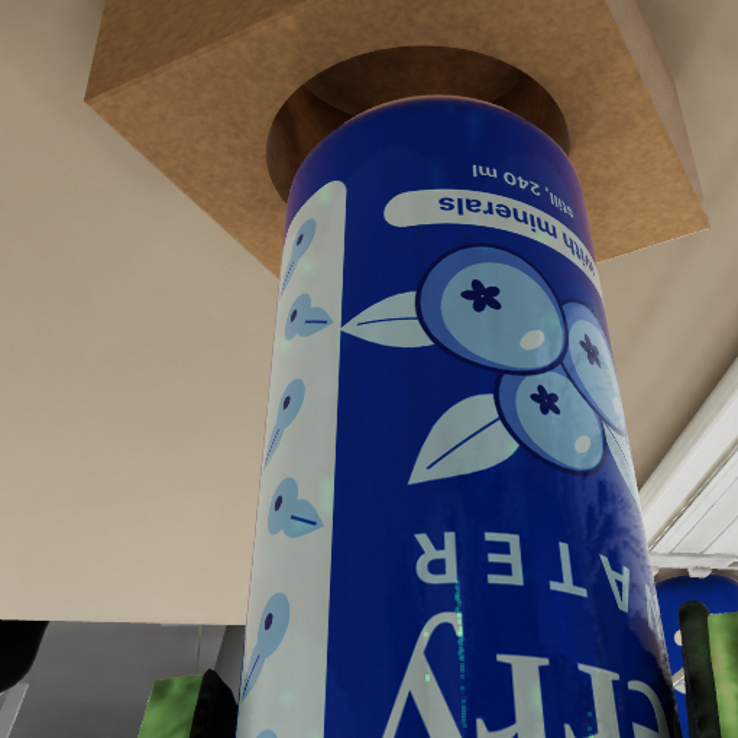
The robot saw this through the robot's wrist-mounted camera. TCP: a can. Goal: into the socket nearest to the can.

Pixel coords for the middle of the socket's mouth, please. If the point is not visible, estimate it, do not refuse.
[418, 160]

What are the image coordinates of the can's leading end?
[434, 196]

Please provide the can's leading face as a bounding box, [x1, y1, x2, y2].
[302, 90, 566, 284]

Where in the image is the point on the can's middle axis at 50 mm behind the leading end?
[443, 431]

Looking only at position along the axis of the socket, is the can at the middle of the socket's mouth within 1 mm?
no

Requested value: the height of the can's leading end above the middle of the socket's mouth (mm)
8.4 mm

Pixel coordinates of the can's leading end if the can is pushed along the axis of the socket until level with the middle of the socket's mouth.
[432, 161]

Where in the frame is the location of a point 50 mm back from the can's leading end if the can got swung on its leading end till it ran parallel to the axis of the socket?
[448, 450]

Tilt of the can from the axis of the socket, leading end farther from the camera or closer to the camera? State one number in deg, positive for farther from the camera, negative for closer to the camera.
6.5

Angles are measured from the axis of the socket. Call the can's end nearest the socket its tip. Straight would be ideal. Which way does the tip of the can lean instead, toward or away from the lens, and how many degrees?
Away from the lens, 6.5°

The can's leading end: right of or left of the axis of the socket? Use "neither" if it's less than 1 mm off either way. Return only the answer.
right

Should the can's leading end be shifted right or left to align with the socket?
left

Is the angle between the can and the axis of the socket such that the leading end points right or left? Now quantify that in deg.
right, 0.7°
